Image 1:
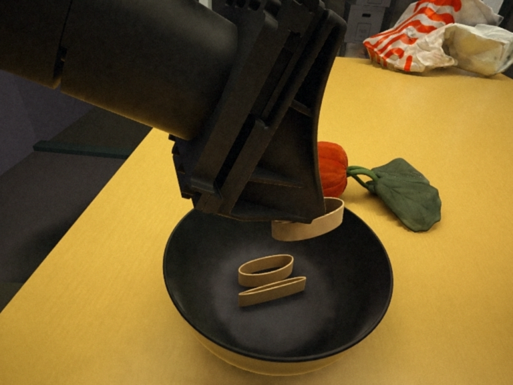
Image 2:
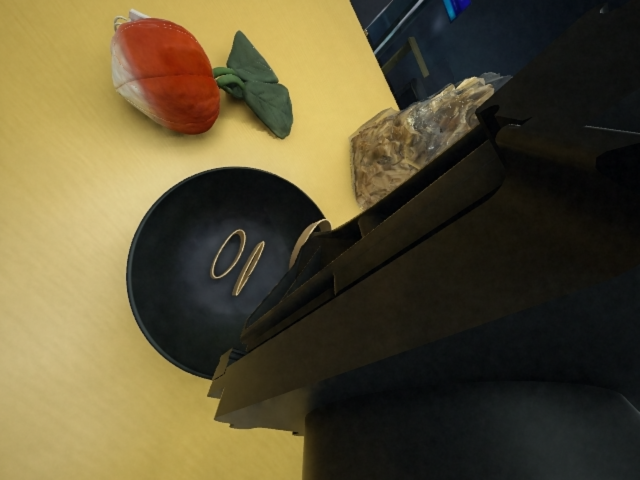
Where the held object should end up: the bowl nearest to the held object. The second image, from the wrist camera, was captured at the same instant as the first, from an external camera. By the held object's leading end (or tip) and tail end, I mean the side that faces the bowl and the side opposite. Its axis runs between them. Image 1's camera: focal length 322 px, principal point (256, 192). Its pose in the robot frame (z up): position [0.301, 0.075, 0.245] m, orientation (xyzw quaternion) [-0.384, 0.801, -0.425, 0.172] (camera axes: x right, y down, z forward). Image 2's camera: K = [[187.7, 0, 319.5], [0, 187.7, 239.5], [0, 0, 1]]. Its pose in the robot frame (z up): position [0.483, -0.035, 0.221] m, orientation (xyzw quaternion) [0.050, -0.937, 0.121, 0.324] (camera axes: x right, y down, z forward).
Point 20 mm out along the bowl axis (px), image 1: (280, 228)
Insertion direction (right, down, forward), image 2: [-0.62, 0.19, 0.76]
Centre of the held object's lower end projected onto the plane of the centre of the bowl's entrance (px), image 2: (287, 255)

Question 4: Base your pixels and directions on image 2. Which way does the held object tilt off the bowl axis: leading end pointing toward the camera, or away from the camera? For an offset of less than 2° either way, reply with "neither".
Away

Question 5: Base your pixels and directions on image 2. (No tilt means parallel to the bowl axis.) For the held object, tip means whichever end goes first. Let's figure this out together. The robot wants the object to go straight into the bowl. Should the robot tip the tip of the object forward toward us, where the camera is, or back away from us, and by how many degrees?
Forward toward us, 6 degrees.

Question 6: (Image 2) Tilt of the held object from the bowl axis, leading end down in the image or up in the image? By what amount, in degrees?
1° up
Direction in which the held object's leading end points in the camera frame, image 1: [0.05, 0.83, 0.56]

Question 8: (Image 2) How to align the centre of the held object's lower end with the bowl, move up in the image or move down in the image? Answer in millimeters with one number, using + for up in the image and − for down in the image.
-1.2

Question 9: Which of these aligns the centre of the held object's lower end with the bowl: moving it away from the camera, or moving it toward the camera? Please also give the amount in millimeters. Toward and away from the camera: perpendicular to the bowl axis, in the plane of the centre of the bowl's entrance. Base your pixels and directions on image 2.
19.5 mm toward

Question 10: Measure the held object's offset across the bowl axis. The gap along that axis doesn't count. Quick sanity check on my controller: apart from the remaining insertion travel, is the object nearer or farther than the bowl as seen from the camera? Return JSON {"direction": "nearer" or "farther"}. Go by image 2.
{"direction": "farther"}
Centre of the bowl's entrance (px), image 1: (277, 248)
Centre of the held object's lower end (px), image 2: (306, 250)
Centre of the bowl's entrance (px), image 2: (268, 262)
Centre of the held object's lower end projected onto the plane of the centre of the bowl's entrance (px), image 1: (301, 257)
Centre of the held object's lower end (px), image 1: (307, 227)
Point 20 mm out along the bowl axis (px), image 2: (279, 259)
